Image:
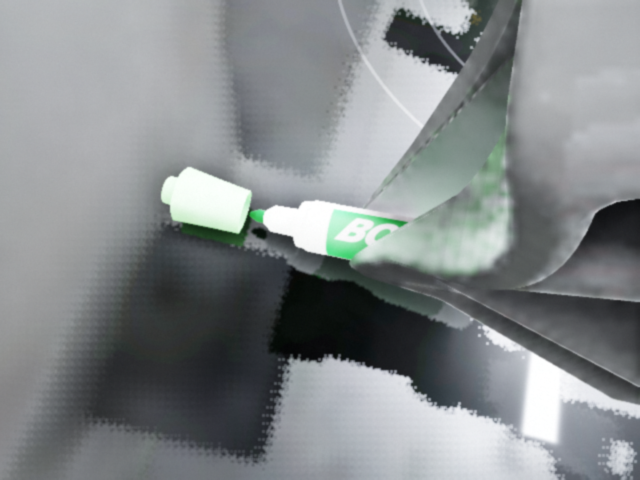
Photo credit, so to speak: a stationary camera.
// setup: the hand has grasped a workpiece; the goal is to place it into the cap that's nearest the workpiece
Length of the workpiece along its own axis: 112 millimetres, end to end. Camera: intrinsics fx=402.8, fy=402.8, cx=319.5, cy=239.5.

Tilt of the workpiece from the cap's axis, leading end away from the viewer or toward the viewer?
away
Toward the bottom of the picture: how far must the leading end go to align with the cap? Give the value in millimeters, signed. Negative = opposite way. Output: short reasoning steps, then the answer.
Leading end at (250, 214), cap at (244, 212)
Gap along the axis ≈ 2.1 mm
Pushed straight in, it lands at (244, 212)
Its miss has a component of 0.1 px toward the bottom of the picture
Scale that way ≈ 2.84 px/mm
Offset = 0.1 / 2.84 = 0.0 mm
So: 0.0
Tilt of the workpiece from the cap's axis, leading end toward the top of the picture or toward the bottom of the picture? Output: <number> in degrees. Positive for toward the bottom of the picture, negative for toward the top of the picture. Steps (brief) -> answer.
Leading end at (250, 214)
30 mm back along its center line: (332, 229)
If it were straight, that would be at (331, 238)
The difference has a component of 8.0 px toward the top of the picture
At about 2.9 px/mm, that's 8.0 / 2.9 = 2.8 mm
Its back end leans asin(2.8 / 30) = 5° that way, so its leading end points toward the bottom of the picture
So: 5
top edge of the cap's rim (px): (250, 192)
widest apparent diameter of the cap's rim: 40 px
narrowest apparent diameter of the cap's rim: 6 px
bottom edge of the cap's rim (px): (238, 231)
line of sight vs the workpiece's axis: 66 deg
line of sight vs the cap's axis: 82 deg
